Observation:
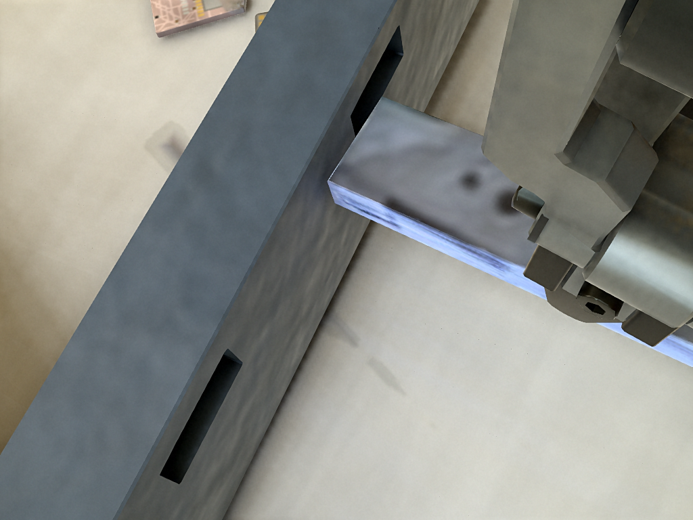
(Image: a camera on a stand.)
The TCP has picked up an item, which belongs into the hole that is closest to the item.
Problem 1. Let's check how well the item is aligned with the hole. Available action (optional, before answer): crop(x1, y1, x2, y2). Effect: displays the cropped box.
crop(260, 20, 610, 370)
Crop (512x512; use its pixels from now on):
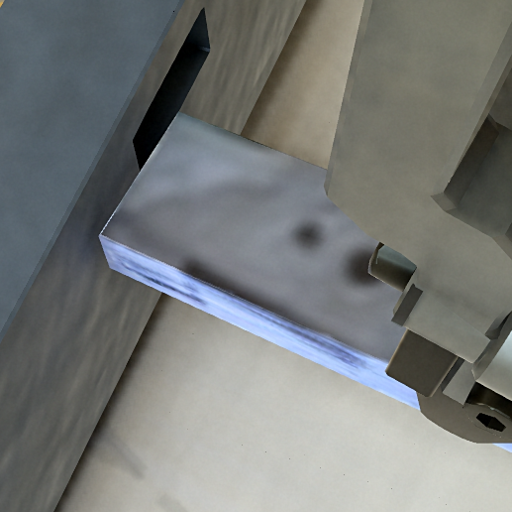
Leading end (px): [142, 187]
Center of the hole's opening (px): [173, 92]
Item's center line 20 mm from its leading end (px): [267, 237]
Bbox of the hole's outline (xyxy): [132, 2, 210, 181]
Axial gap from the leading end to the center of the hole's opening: 2.2 mm
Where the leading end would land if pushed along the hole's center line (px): [128, 183]
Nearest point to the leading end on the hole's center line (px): [186, 96]
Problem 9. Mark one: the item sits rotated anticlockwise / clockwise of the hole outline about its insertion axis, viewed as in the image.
clockwise
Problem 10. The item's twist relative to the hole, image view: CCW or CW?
CW
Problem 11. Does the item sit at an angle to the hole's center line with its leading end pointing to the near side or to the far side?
Far side
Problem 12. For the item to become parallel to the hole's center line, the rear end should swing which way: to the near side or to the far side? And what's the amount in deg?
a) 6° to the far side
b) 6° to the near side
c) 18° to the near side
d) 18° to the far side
a
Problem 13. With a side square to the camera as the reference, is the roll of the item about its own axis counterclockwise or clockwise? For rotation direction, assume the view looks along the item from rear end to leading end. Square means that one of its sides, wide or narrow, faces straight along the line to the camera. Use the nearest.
Clockwise
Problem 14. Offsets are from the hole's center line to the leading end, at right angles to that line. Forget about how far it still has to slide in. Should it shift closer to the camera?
No
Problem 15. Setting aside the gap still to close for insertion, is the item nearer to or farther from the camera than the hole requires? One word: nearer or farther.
nearer
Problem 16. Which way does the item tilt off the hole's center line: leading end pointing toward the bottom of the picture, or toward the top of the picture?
Up
